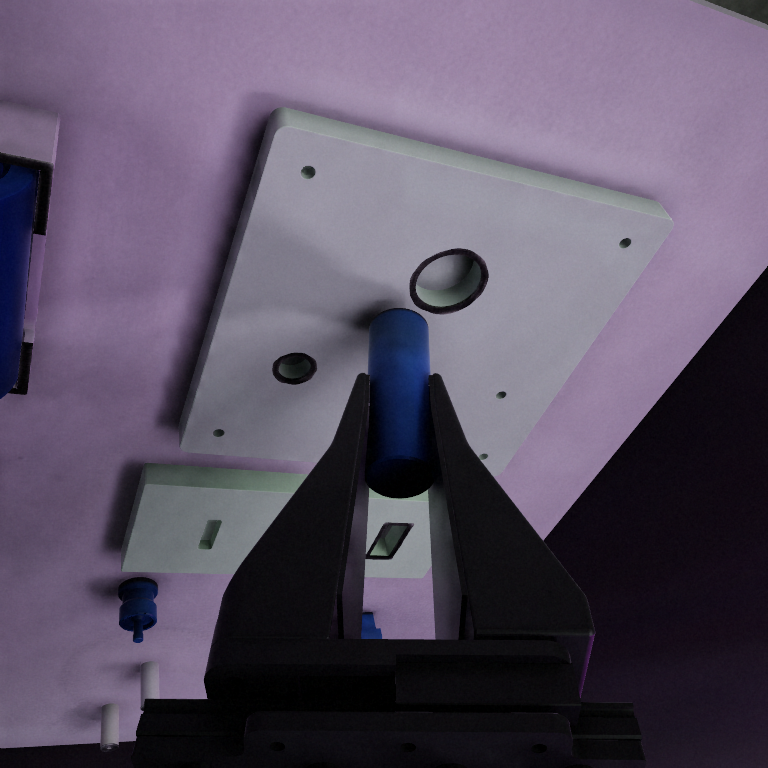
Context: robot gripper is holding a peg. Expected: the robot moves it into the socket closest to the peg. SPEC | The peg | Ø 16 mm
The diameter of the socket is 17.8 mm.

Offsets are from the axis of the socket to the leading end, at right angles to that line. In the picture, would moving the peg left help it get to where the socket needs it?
No
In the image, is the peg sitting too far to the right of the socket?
No
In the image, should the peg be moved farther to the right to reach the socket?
Yes
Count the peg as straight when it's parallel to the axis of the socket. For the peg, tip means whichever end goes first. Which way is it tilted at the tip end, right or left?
right
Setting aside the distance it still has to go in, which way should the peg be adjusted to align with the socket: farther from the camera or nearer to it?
Nearer
